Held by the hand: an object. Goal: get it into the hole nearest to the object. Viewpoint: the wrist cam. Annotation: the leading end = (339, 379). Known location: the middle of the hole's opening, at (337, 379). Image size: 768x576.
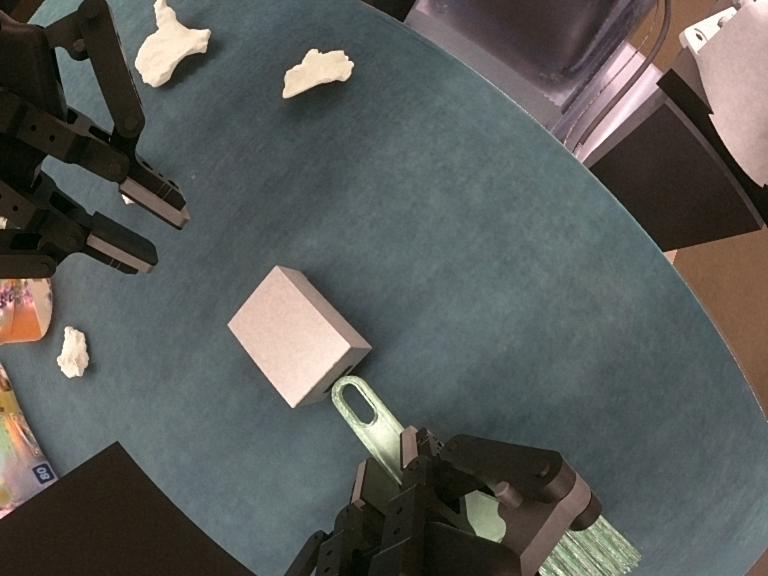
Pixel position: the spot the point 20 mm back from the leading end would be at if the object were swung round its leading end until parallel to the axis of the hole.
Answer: (364, 406)
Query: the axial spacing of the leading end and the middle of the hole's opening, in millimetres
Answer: 1
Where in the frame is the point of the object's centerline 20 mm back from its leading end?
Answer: (361, 408)
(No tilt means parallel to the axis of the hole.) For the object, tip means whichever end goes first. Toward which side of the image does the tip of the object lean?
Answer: Right
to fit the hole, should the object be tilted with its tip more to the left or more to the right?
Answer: left
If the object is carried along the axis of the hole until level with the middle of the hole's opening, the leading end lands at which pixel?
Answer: (337, 378)
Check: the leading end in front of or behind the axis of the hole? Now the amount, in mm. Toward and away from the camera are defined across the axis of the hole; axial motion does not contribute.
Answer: Can't tell exactly from this view: probably between 9 mm in front and 2 mm behind. A closer look or another angle would help.
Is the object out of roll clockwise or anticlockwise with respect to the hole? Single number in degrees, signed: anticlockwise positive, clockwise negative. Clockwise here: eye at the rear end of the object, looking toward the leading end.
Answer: 0
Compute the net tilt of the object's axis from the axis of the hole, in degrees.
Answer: 6
